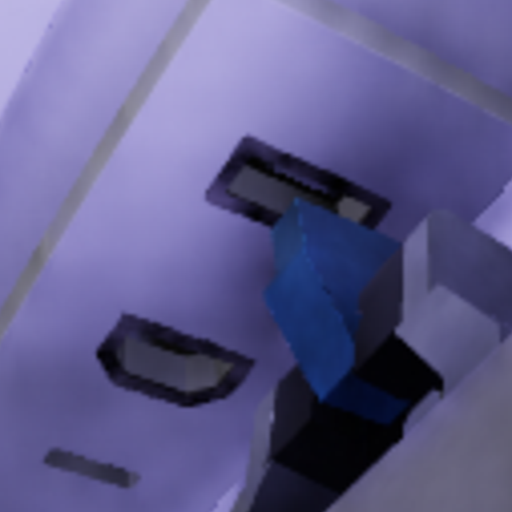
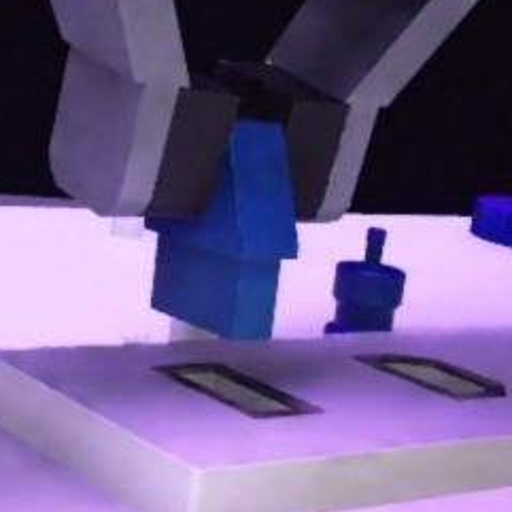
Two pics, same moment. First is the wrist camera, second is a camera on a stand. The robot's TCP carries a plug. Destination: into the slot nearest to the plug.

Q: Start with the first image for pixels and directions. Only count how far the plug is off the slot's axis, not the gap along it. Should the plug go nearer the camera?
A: Yes

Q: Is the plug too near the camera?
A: No

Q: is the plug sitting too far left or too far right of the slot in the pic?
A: too far right
